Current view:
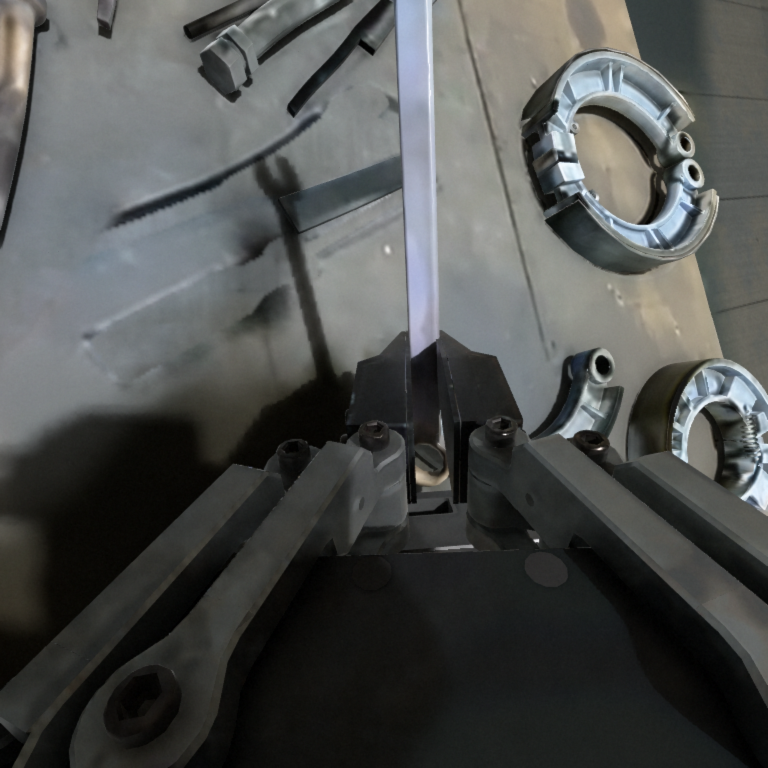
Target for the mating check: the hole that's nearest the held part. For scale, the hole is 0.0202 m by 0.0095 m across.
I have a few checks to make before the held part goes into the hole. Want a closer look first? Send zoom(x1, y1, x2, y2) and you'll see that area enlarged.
zoom(340, 300, 610, 570)
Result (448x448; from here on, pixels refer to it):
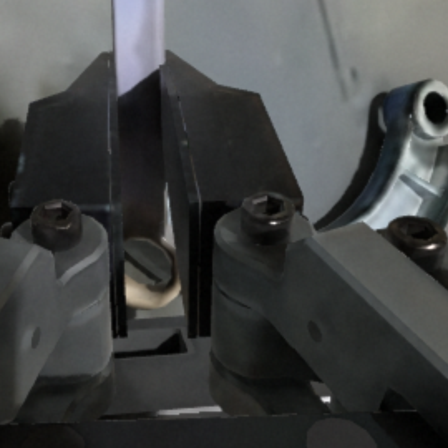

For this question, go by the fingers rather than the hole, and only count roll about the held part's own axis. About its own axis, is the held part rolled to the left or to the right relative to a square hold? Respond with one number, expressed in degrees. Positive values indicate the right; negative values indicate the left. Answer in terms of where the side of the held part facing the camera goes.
-16

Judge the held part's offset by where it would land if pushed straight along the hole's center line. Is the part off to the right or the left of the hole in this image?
The right

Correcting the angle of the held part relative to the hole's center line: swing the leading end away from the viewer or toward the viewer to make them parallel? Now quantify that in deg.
toward, 1°

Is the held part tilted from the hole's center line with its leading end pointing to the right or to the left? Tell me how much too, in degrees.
0°

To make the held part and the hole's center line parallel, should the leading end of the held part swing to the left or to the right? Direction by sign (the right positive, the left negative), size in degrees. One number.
0

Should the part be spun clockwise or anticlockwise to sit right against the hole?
anticlockwise

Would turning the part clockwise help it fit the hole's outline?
No.

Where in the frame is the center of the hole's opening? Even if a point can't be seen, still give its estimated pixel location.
[131, 343]

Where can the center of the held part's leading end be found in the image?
[143, 302]

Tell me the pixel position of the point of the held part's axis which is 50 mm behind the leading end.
[137, 35]

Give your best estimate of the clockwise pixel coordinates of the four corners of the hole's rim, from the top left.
[77, 335], [179, 327], [189, 353], [80, 361]

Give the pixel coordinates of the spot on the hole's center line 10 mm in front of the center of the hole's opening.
[129, 296]

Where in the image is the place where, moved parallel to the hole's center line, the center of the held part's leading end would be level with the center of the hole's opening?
[144, 343]
